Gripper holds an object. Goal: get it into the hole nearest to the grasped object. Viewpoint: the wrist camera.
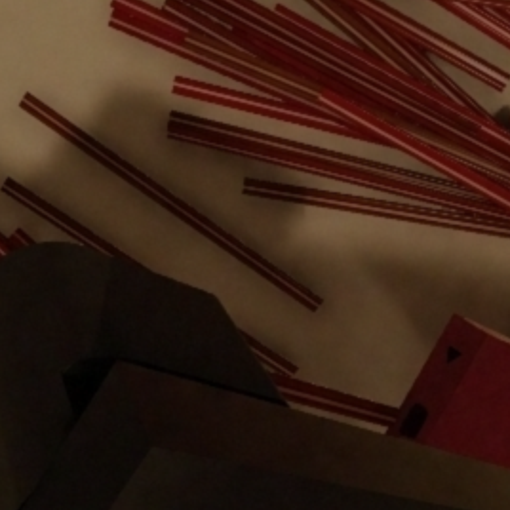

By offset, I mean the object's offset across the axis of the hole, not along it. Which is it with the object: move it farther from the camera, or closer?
Move it closer to the camera, 5.1 mm.
